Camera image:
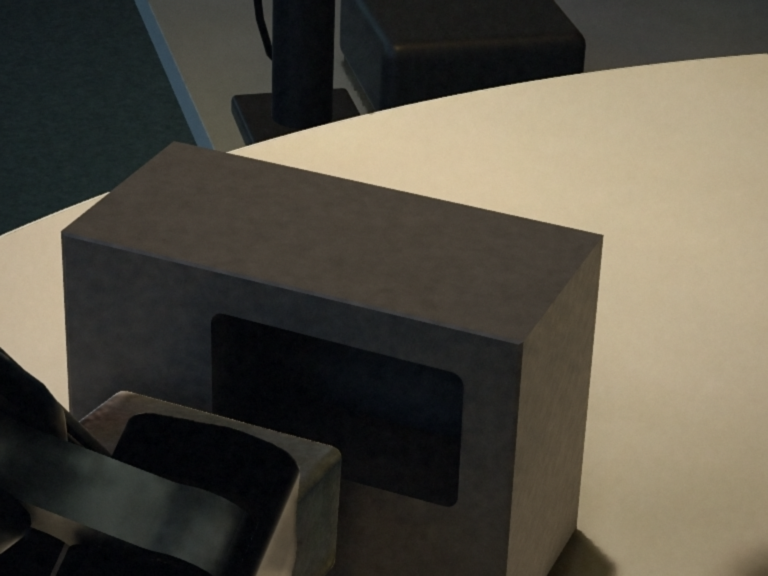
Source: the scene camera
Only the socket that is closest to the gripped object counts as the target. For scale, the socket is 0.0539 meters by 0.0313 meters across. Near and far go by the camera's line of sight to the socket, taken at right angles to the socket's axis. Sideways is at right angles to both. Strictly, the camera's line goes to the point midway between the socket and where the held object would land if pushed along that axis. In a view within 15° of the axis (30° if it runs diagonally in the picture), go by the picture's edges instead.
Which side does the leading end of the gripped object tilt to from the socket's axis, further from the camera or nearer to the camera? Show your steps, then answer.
Leading end at (228, 475)
10 mm back along its center line: (205, 495)
If it were straight, that would be at (205, 500)
The difference has a component of 3.6 px nearer to the camera
At about 3.75 px/mm, that's 3.6 / 3.75 = 1.0 mm
Its tail end leans asin(1.0 / 10) = 6° that way, so its leading end points further from the camera
=> further
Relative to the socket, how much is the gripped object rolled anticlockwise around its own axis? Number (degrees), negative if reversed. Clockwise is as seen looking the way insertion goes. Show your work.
Across its leading end, its midline runs from (119, 445) to (341, 505)
Matched to the socket, that would run from (119, 445) to (341, 505)
So it's rolled about 0°
=> 0
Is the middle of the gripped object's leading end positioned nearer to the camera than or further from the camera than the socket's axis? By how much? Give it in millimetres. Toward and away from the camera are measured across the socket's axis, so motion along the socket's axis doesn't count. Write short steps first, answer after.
Leading end at (228, 475), socket at (333, 409)
Gap along the axis ≈ 8.7 mm
Pushed straight in, it lands at (247, 453)
Its miss has a component of 89.2 px further from the camera
Scale that way ≈ 3.82 px/mm
Offset = 89.2 / 3.82 = 23.4 mm
=> further, 23.4 mm
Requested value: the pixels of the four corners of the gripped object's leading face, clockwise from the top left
(120, 386), (346, 443), (337, 565), (117, 504)
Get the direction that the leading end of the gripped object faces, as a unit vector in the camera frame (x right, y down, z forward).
[0.38, -0.33, 0.86]
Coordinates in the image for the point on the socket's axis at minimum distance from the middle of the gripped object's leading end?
(314, 431)
